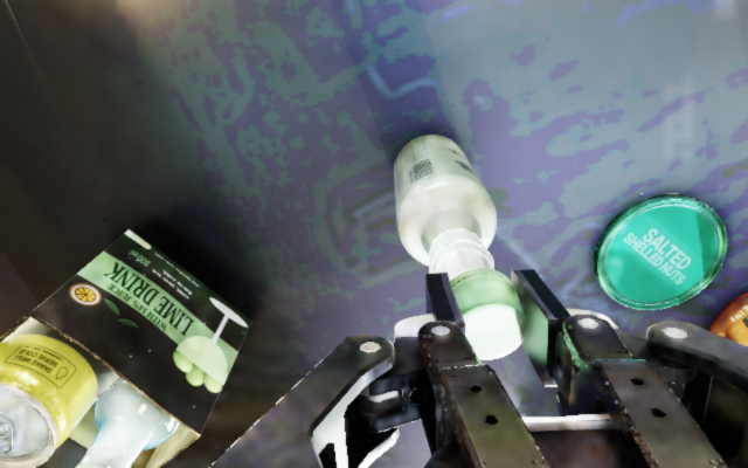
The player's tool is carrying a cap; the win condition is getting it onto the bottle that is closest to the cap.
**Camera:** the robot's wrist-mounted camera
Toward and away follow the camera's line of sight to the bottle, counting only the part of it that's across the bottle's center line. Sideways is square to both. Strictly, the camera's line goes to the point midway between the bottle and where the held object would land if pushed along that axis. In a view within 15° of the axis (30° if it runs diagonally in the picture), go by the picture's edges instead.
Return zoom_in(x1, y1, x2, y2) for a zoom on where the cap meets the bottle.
zoom_in(390, 230, 520, 360)
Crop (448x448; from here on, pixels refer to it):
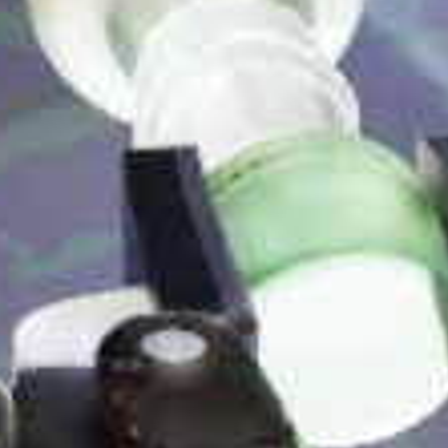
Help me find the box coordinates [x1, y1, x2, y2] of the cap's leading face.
[183, 128, 428, 325]
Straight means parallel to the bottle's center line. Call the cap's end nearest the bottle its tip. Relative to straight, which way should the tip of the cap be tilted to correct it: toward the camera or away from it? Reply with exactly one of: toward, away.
away
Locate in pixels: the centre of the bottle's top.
(271, 216)
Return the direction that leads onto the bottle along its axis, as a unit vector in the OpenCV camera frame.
[0.02, -0.40, 0.92]
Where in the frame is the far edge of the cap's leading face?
(334, 319)
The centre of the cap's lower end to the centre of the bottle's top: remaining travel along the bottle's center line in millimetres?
3.9 mm
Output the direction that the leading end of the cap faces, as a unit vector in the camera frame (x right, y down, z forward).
[0.00, -0.50, 0.87]
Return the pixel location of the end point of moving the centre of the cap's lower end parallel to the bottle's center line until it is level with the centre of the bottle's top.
(298, 210)
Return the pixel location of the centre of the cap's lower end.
(304, 230)
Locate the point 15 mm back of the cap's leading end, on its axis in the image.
(334, 327)
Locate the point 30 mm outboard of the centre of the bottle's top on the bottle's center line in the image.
(325, 390)
